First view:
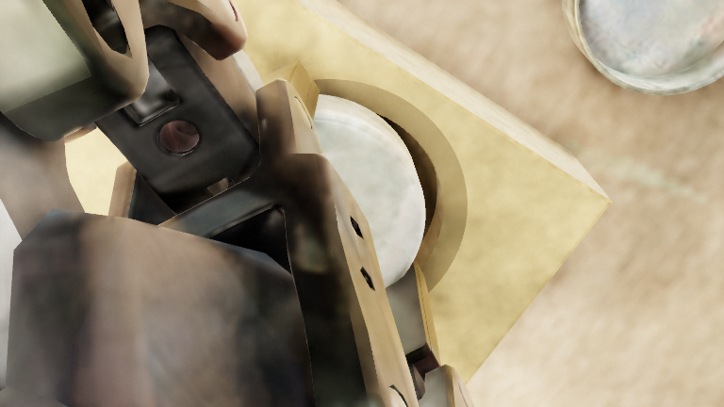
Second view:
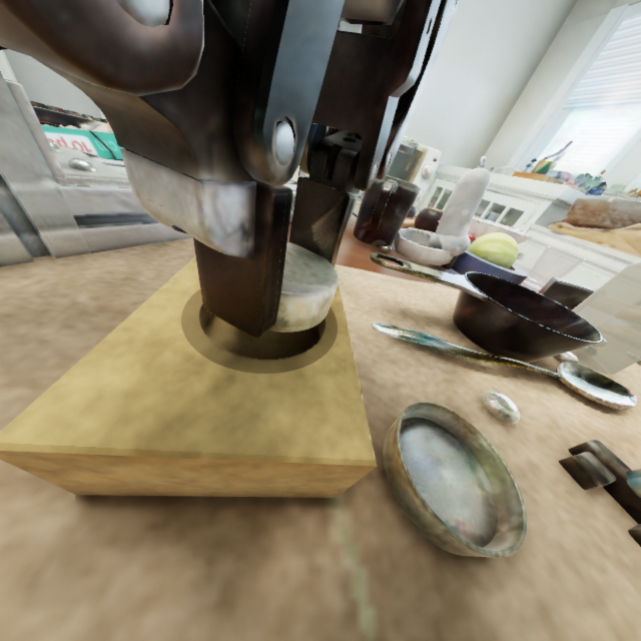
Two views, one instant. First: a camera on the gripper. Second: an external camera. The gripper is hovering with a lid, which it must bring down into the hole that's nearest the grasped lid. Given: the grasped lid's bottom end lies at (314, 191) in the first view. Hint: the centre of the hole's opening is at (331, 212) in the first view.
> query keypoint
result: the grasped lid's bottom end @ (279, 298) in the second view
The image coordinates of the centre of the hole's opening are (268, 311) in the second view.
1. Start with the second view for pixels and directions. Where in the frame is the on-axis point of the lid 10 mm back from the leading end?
(282, 275)
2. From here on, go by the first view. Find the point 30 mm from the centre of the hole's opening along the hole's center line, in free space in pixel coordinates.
(334, 280)
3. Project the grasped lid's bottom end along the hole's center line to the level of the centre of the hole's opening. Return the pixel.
(314, 186)
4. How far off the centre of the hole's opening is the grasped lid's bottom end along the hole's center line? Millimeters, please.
3.1 mm
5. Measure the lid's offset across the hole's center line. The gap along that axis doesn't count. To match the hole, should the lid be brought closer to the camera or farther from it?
Farther
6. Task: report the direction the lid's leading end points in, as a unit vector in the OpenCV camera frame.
[-0.05, -0.36, 0.93]
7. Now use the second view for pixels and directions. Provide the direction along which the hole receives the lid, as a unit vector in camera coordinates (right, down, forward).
[-0.24, 0.75, 0.61]
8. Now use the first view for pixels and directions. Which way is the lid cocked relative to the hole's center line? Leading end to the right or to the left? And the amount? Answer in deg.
0 deg
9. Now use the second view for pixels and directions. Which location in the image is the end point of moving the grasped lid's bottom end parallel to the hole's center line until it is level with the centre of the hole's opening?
(278, 304)
